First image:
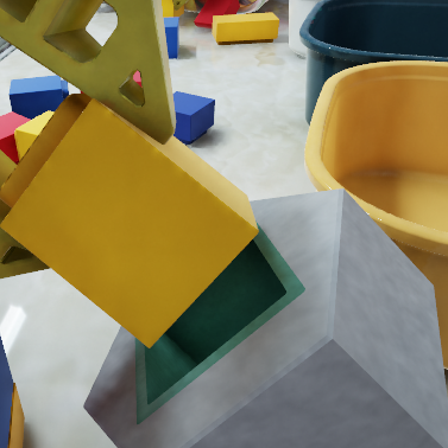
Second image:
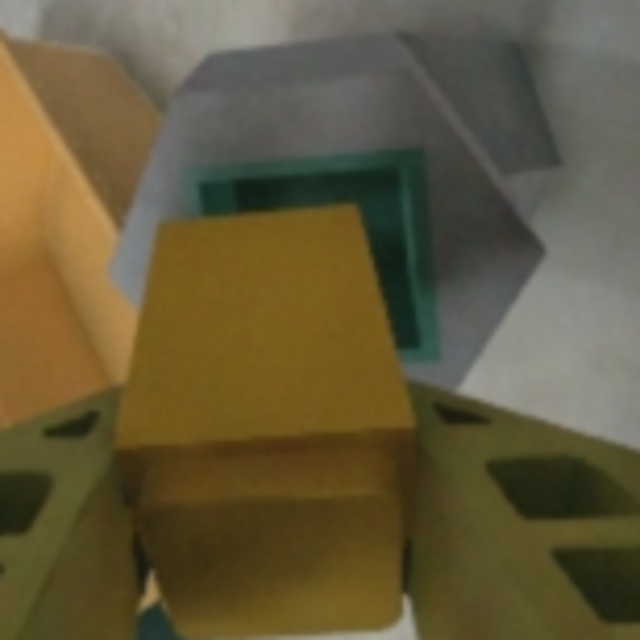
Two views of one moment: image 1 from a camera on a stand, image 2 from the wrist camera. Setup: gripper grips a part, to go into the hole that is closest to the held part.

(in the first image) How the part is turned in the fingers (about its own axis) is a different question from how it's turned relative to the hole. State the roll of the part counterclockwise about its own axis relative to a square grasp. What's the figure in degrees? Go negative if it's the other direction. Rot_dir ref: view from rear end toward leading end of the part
5
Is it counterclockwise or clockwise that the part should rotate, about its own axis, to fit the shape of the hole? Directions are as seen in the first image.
Counterclockwise
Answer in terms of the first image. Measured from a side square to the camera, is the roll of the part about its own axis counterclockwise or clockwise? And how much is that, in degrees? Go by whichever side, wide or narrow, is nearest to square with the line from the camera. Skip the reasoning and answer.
16° clockwise
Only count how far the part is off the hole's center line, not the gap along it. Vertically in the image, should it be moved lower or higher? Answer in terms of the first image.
Lower
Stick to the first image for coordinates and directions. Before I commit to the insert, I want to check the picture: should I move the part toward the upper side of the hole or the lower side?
Move it toward the lower side in the picture.
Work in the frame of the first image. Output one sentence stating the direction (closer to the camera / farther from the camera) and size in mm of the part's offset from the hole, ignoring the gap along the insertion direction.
The part is 2 mm closer to the camera.
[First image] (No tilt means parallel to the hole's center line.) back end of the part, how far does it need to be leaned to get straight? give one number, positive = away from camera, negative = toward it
-12°
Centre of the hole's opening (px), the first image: [201, 305]
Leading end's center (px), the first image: [203, 264]
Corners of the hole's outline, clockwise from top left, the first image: [142, 313], [243, 225], [287, 292], [147, 406]
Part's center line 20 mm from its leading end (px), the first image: [131, 207]
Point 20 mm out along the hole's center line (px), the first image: [138, 246]
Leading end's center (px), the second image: [266, 288]
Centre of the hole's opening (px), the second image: [311, 266]
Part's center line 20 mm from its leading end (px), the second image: [270, 390]
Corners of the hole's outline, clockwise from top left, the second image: [197, 182], [406, 166], [422, 348], [229, 353]
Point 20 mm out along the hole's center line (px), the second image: [304, 340]
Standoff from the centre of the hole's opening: 7 mm
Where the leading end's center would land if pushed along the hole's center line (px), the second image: [271, 265]
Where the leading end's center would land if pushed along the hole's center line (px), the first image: [226, 286]
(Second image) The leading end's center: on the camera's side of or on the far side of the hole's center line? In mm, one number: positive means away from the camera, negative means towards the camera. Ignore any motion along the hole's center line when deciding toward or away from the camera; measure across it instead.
1
